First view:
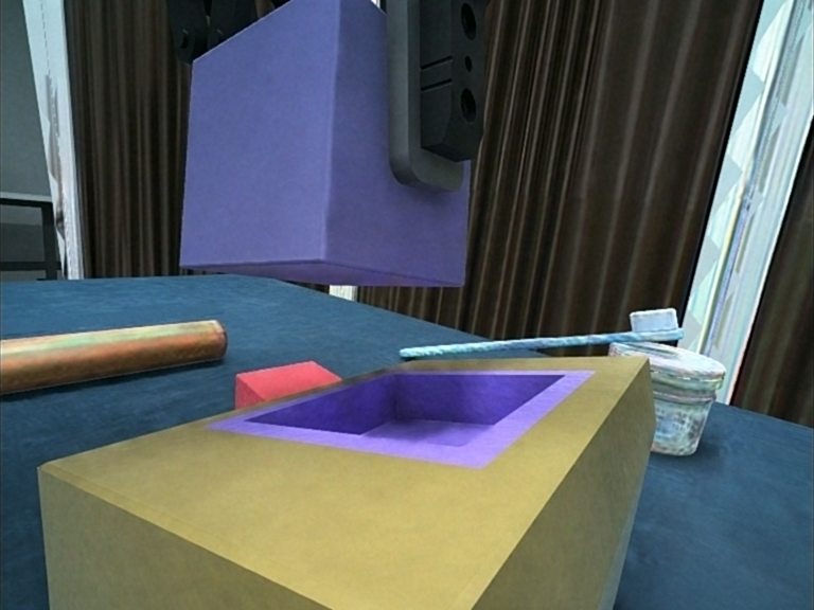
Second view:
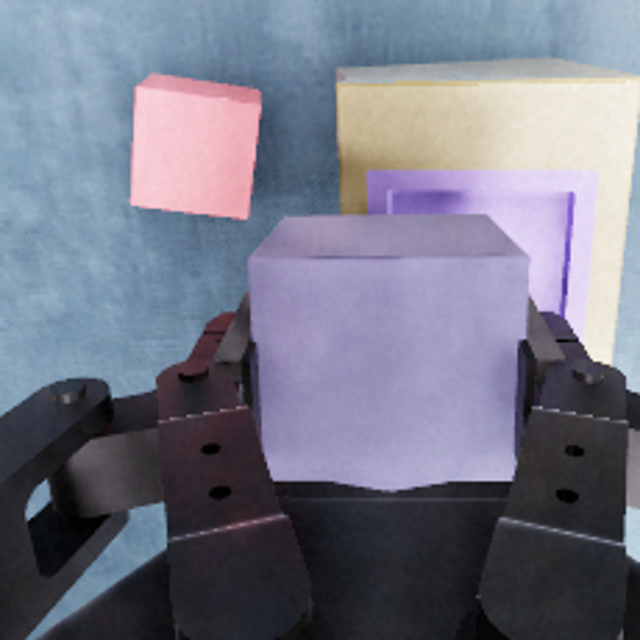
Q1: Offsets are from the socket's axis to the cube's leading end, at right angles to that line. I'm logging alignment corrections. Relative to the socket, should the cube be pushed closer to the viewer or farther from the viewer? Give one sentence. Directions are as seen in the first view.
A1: It should be pushed closer to the viewer.

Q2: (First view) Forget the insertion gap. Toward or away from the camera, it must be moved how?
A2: Toward the camera

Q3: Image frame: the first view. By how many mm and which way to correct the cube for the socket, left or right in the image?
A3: 16.7 mm right

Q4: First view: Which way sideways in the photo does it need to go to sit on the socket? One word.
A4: right

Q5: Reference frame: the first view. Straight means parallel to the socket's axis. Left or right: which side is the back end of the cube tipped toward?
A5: Right
